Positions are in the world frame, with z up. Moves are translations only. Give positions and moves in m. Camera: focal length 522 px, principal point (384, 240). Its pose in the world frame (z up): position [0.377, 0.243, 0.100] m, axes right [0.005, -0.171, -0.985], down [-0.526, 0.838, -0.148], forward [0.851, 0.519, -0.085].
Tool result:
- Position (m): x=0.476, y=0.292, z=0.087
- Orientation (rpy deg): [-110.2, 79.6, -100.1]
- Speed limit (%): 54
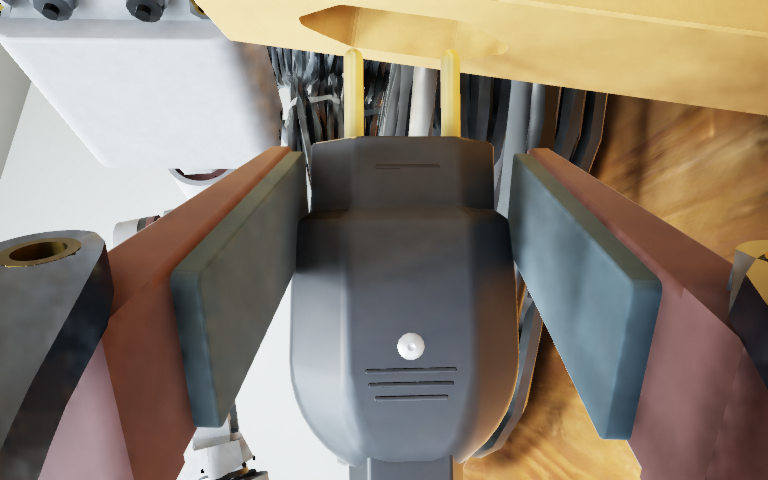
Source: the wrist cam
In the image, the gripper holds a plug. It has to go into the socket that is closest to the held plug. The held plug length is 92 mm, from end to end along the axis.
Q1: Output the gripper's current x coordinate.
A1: 0.476

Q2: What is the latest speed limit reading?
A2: 54%

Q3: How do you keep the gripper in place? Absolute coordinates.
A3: x=0.476, y=0.292, z=0.087
